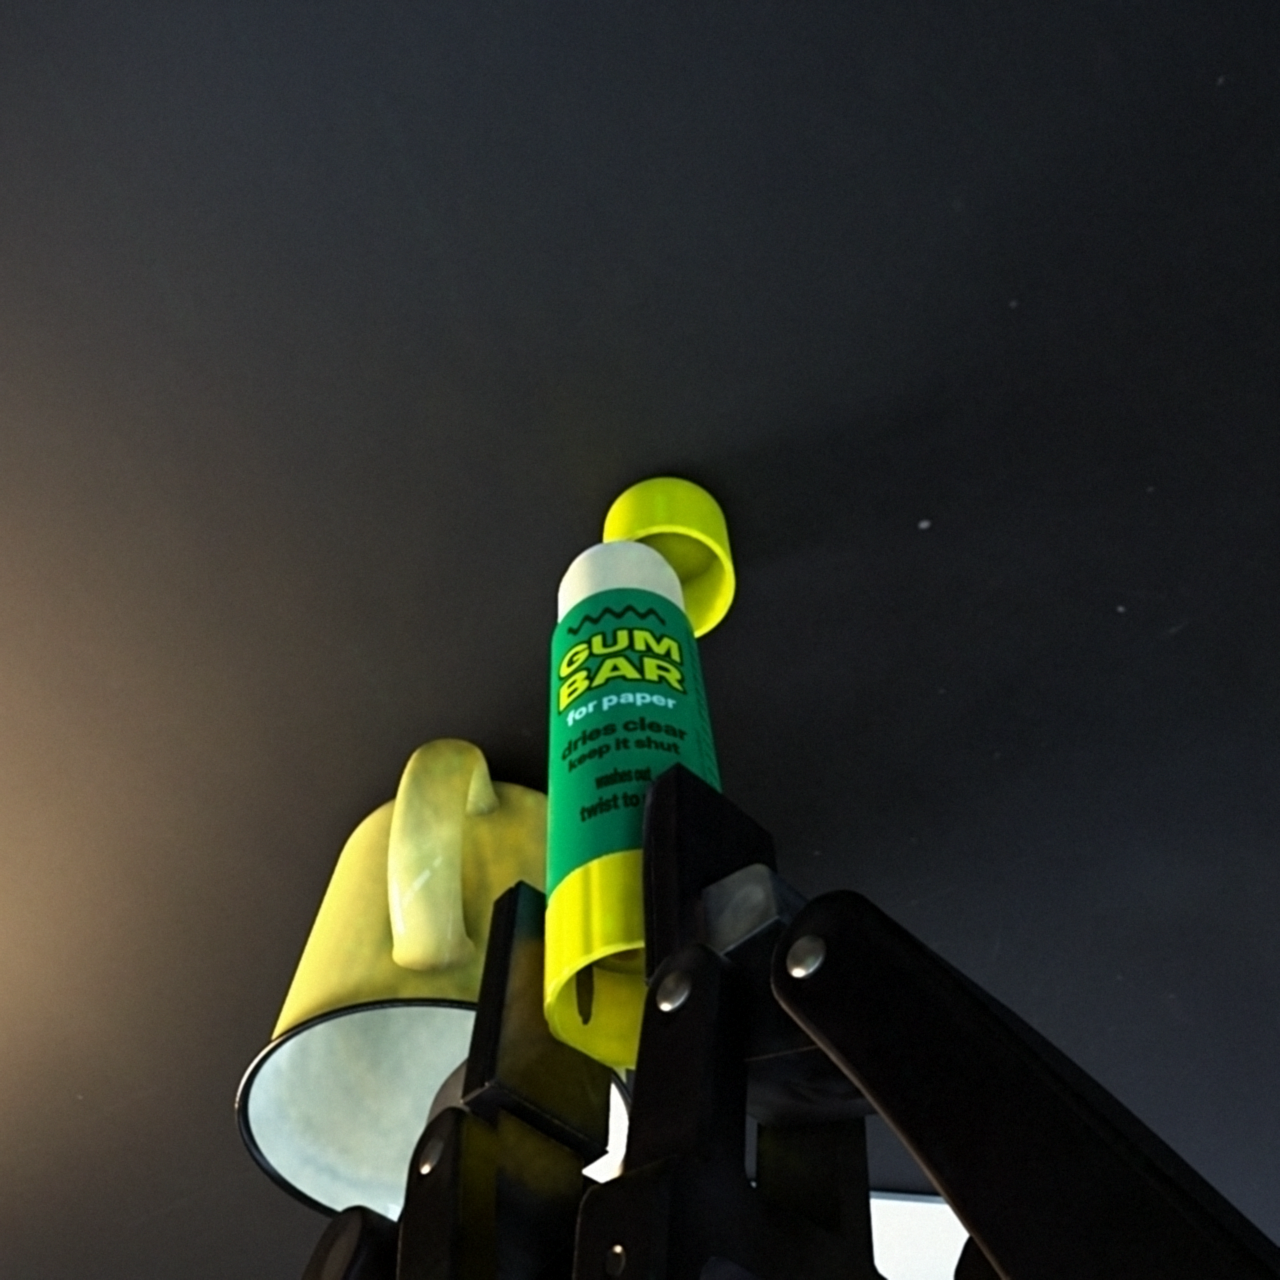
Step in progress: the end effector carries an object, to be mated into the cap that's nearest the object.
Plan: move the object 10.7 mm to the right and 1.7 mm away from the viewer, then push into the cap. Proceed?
Not yet. Tilt the object's rear end 3 deg to the left and 3 deg toward the viewer, pivoting on its leading end. Then make that move, and push it straight in.
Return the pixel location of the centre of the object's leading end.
(619, 586)
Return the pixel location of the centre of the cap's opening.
(667, 586)
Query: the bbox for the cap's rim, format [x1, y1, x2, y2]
[606, 531, 728, 638]
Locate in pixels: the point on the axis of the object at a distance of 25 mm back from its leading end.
(624, 652)
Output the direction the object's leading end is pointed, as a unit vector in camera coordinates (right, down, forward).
[-0.05, -0.58, 0.82]
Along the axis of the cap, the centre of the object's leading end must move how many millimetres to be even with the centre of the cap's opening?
3.2 mm
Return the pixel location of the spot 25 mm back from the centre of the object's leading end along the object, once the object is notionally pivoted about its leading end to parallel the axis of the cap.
(617, 646)
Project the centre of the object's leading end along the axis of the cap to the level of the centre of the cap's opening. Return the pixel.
(620, 579)
